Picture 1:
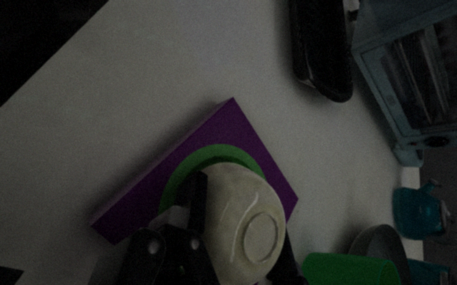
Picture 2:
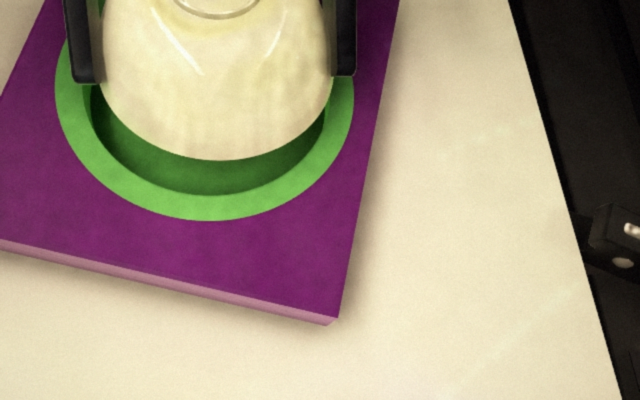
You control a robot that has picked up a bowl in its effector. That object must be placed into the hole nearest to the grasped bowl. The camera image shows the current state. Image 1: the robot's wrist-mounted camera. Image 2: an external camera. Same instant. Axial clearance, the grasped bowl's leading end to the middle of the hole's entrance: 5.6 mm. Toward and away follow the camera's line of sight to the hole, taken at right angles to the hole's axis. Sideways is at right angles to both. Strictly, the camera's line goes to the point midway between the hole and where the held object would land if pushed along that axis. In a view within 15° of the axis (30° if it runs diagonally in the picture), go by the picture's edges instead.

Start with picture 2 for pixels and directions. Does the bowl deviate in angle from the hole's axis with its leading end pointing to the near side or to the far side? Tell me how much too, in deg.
6 deg to the near side

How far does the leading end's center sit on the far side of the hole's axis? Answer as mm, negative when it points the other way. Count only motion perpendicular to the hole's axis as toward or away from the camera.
5.5
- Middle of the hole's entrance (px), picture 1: [226, 212]
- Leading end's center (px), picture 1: [224, 219]
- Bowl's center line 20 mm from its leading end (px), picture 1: [243, 227]
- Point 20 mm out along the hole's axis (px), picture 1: [244, 216]
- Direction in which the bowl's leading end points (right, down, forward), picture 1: [-0.59, 0.03, 0.81]
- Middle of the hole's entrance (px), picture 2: [210, 82]
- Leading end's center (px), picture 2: [218, 60]
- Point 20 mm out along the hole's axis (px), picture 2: [209, 51]
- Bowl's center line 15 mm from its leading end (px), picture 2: [217, 31]
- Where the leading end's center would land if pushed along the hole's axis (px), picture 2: [218, 69]
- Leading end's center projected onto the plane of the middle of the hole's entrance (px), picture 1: [220, 218]

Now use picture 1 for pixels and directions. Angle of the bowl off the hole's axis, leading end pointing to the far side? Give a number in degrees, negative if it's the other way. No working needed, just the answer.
1
